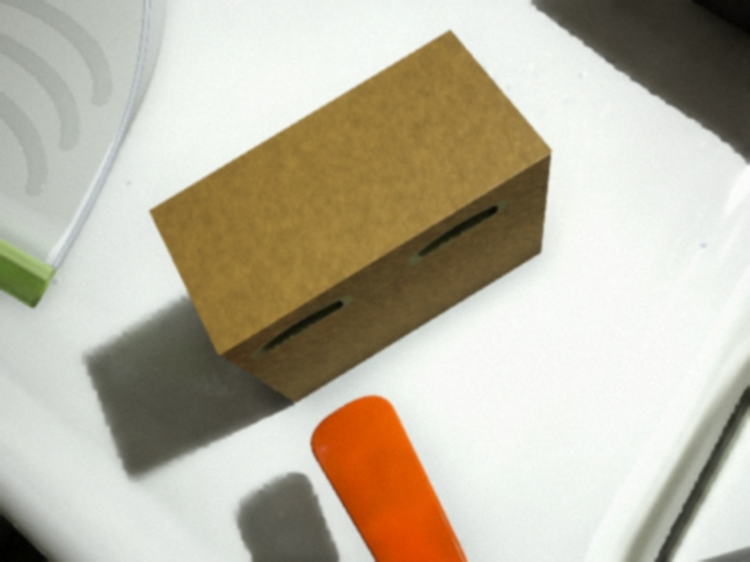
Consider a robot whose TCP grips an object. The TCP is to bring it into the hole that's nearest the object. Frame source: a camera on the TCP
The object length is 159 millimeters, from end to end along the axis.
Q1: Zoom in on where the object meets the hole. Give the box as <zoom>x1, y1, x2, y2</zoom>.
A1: <zoom>60, 102, 520, 562</zoom>
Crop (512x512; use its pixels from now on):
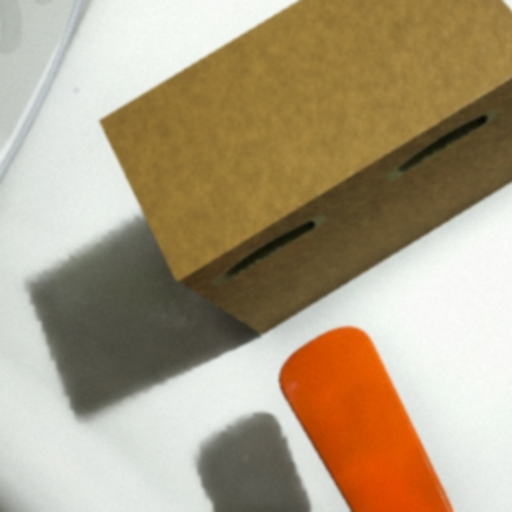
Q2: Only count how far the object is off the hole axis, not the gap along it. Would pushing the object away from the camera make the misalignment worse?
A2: Yes
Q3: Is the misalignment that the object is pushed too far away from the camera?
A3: Yes
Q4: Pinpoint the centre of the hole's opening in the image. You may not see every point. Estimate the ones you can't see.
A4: (268, 249)
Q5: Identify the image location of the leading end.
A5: (313, 339)
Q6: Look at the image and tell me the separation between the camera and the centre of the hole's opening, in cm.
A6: 16.9 cm
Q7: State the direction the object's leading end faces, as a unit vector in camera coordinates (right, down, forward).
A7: [-0.47, -0.79, 0.39]
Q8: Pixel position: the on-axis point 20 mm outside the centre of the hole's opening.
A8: (310, 325)
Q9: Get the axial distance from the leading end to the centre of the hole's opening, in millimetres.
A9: 20 mm
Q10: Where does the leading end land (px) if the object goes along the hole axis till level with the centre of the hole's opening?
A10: (273, 266)
